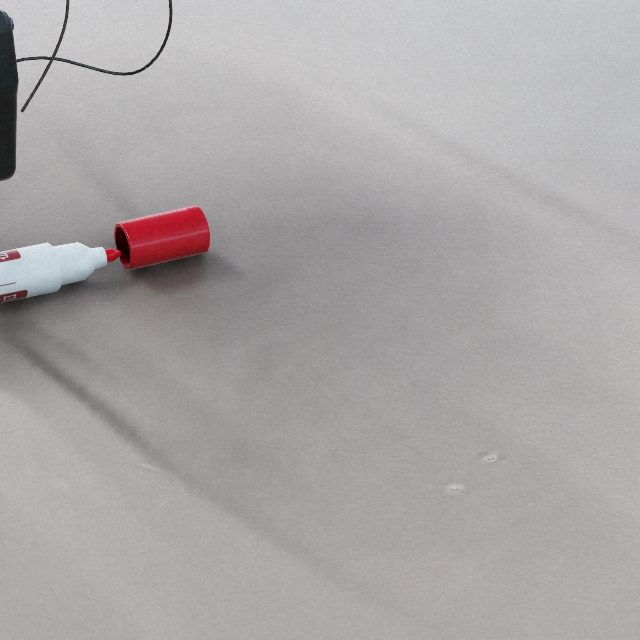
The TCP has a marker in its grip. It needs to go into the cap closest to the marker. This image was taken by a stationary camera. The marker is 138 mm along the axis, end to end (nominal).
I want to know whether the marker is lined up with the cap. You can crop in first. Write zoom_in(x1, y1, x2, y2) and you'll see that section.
zoom_in(60, 210, 170, 320)
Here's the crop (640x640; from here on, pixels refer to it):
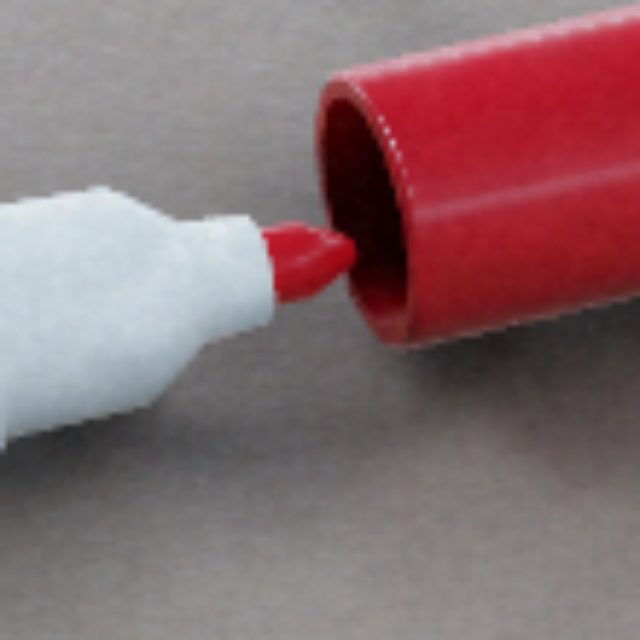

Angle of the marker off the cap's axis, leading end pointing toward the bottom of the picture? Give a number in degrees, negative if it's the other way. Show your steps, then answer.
Leading end at x=351, y=250
10 mm back along its center line: x=189, y=283
If it were straight, that would be at x=189, y=287
The difference has a component of 3.9 px toward the top of the picture
At about 17.28 px/mm, that's 3.9 / 17.28 = 0.2 mm
Its back end leans asin(0.2 / 10) = 1° that way, so its leading end points toward the bottom of the picture
Answer: 1

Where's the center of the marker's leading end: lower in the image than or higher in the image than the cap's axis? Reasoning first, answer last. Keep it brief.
Leading end at x=351, y=250, cap at x=364, y=212
Gap along the axis ≈ 1.4 mm
Pushed straight in, it lands at x=373, y=245
Its miss has a component of 34.3 px toward the bottom of the picture
Scale that way ≈ 17.19 px/mm
Offset = 34.3 / 17.19 = 2.0 mm
Answer: Lower
